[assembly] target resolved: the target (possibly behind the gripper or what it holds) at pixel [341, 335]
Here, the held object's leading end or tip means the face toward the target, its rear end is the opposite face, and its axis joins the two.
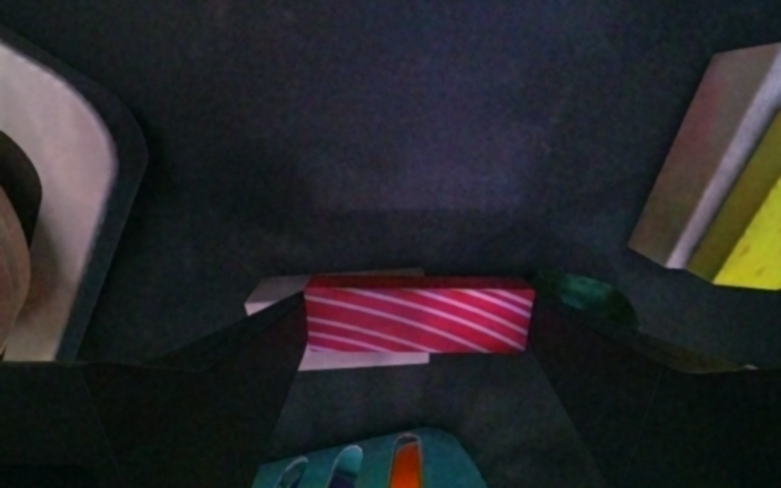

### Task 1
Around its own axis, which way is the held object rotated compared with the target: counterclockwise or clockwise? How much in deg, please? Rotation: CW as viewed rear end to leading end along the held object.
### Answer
Clockwise, 5 degrees
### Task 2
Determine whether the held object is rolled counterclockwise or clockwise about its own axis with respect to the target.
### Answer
Clockwise
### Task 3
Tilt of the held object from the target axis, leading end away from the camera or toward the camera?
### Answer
Away
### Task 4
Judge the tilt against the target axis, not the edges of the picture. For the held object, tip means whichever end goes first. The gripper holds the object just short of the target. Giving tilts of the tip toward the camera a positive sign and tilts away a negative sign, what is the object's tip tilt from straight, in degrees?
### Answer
-6°
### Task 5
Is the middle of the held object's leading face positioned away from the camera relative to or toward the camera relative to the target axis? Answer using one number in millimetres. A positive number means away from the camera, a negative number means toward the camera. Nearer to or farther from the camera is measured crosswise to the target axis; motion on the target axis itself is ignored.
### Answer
-18
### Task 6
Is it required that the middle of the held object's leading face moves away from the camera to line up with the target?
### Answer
Yes
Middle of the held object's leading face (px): (415, 306)
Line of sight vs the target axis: 42 degrees
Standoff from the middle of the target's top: 4 mm
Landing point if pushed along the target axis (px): (414, 299)
